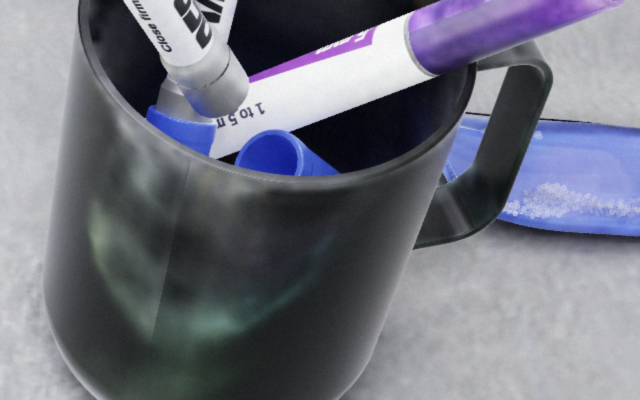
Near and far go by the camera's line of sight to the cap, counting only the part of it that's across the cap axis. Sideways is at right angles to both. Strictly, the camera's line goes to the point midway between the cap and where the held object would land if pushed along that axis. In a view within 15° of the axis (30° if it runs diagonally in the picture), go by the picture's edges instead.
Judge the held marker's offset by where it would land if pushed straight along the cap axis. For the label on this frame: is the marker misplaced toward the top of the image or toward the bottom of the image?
Top
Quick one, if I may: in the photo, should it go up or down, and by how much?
Down, 5.0 mm
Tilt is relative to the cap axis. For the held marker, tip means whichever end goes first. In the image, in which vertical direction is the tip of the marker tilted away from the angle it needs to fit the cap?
Down
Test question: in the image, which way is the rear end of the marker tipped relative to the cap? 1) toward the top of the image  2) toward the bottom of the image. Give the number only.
1
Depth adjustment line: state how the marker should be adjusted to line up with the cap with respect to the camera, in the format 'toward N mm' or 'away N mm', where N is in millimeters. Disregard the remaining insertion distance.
away 1.0 mm
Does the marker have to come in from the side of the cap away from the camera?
No
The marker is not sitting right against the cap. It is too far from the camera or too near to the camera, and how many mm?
Too near to the camera, by 1.0 mm.
